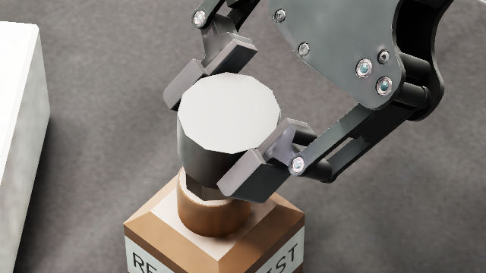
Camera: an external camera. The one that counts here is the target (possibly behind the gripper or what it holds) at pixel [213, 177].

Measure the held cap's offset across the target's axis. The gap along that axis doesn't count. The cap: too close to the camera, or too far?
Too far
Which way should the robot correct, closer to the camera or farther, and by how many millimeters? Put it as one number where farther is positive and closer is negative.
-9 mm
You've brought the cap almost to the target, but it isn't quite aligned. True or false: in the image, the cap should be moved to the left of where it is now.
True
